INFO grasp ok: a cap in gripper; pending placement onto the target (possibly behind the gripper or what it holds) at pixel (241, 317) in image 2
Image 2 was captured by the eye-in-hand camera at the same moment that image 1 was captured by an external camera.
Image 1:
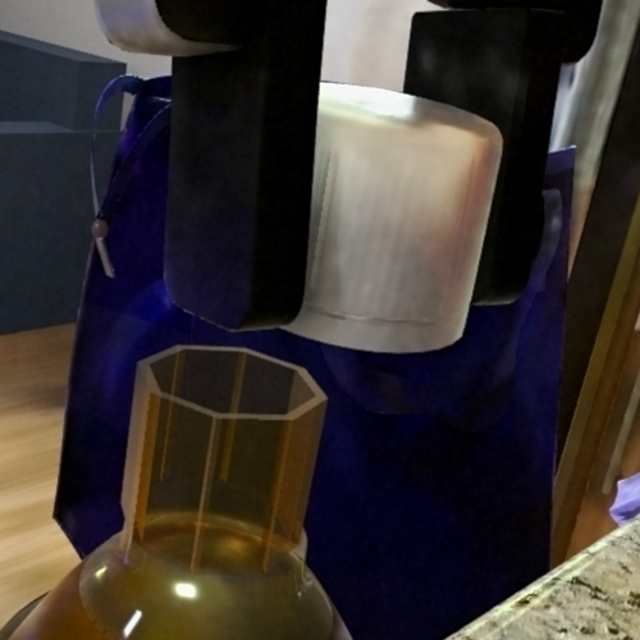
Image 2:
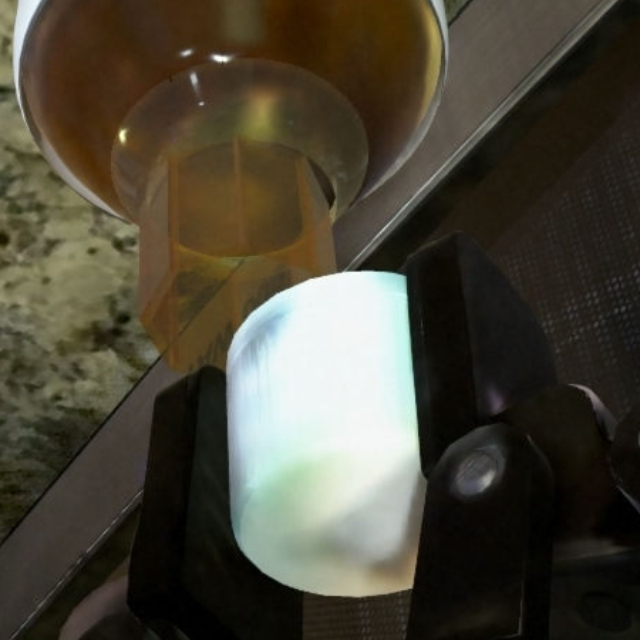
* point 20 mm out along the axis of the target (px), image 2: (248, 436)
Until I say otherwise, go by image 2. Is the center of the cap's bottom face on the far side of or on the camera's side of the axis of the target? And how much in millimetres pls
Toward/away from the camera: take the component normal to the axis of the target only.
3 mm to the camera's side
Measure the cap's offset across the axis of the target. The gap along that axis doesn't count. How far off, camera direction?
3 mm too close to the camera.
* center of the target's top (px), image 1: (231, 379)
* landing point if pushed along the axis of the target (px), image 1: (329, 386)
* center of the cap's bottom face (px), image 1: (346, 302)
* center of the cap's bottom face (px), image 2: (354, 359)
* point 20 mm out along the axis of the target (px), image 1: (254, 231)
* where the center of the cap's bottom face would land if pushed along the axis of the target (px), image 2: (345, 291)
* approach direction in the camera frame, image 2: [-0.13, -0.66, 0.74]
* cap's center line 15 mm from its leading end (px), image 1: (369, 189)
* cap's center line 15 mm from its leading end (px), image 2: (367, 458)
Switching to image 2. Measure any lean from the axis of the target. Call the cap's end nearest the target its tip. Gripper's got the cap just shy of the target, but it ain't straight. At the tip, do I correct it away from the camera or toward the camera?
Away
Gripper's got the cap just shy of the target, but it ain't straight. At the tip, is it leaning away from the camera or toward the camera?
Toward
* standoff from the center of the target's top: 12 mm
